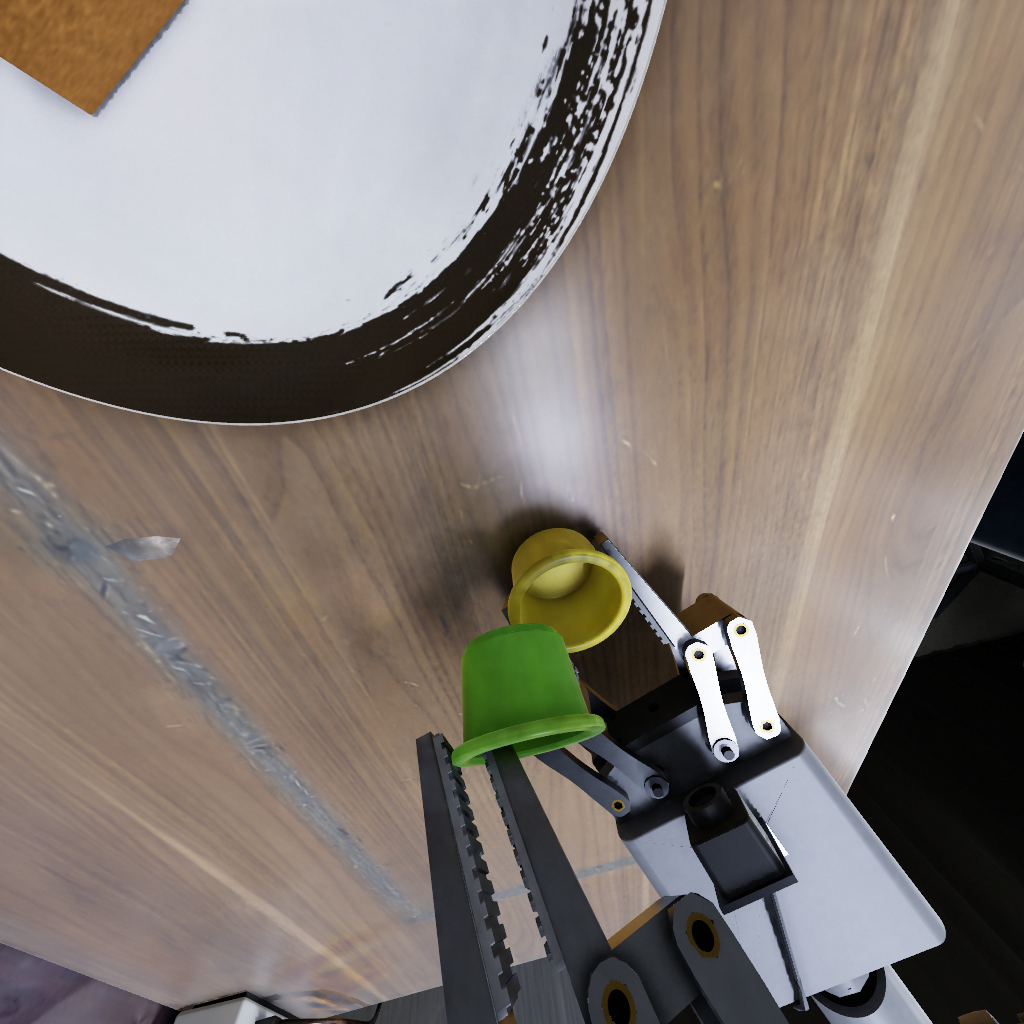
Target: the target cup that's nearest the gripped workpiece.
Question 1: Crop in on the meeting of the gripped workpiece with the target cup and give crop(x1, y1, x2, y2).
crop(320, 450, 760, 890)
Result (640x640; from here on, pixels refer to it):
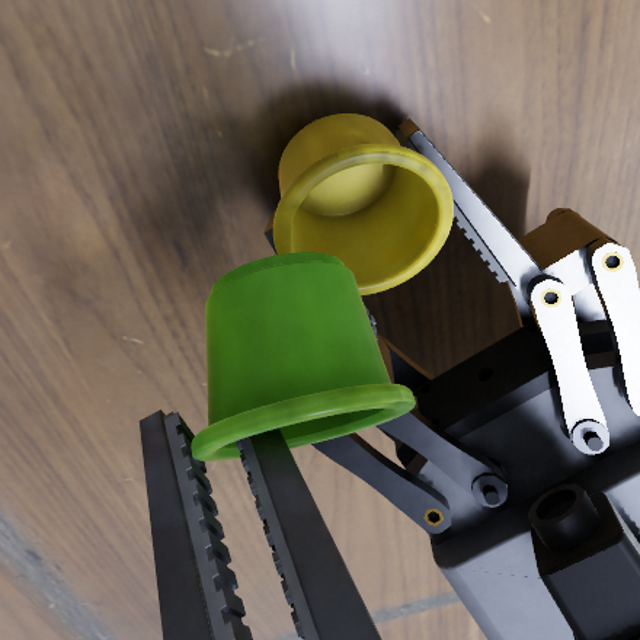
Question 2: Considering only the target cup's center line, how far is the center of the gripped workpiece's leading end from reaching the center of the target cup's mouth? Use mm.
13.1 mm
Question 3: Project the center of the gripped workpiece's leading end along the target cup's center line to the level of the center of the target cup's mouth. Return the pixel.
[272, 246]
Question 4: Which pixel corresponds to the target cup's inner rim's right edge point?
[439, 207]
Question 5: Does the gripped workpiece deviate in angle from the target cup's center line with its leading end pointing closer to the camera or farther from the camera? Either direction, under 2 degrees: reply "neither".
Closer
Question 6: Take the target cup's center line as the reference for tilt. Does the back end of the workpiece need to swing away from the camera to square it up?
No
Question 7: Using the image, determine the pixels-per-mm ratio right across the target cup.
3.4
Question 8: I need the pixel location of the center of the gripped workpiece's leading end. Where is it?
[278, 281]
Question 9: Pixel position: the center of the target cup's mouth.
[366, 229]
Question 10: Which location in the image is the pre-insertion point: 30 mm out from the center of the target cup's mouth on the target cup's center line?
[402, 313]
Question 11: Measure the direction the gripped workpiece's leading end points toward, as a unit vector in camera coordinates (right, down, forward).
[-0.18, -0.74, 0.65]
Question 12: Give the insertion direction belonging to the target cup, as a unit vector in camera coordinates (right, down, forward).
[-0.13, -0.42, 0.90]
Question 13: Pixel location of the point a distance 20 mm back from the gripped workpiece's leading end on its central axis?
[293, 363]
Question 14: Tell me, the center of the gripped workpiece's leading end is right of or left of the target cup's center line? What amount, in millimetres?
27.8 mm left
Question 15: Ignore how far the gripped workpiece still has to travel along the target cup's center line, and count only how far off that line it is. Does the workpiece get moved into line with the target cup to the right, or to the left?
right
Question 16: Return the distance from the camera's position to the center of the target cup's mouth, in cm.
15.3 cm
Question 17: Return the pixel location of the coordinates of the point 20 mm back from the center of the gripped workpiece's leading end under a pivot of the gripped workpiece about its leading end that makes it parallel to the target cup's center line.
[289, 347]
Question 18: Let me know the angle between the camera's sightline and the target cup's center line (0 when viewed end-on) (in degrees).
44
